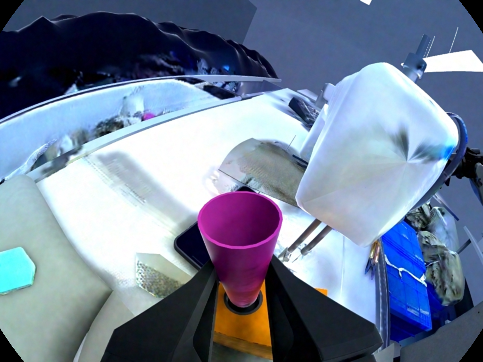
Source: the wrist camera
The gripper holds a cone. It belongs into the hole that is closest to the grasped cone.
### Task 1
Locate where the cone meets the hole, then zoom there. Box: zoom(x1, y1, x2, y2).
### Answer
zoom(190, 230, 290, 330)
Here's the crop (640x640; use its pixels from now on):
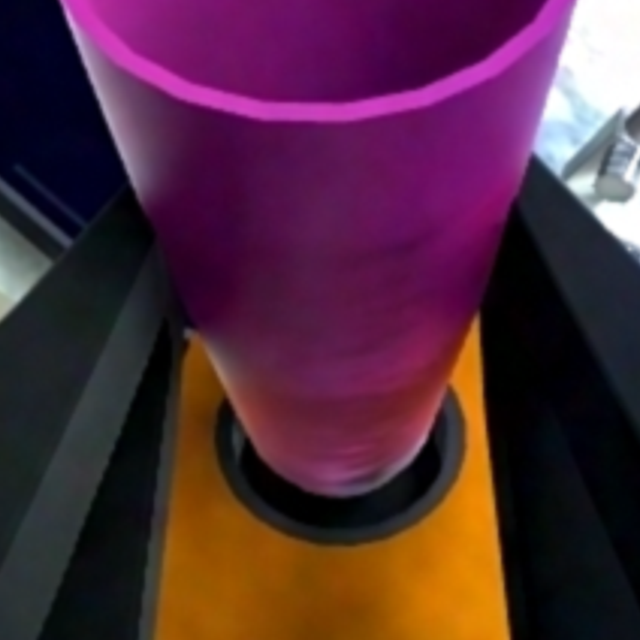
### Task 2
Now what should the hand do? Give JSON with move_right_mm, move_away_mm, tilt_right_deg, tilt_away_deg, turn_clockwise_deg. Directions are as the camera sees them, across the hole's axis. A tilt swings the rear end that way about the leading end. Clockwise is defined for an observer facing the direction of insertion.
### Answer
{"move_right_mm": 0.2, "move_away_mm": 0.5, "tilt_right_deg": 1, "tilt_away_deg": 0, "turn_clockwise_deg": 0}
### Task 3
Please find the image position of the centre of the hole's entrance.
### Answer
[340, 433]
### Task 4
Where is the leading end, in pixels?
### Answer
[338, 432]
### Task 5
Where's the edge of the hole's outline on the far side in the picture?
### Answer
[343, 342]
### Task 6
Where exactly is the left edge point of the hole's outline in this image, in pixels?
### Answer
[232, 428]
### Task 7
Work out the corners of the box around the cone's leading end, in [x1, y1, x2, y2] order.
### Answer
[262, 368, 415, 500]
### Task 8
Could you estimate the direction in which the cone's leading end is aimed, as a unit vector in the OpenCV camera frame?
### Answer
[0.02, 0.85, 0.53]
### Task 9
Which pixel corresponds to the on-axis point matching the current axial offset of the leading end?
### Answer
[340, 429]
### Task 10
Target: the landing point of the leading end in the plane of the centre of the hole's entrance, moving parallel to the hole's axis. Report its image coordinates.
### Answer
[338, 436]
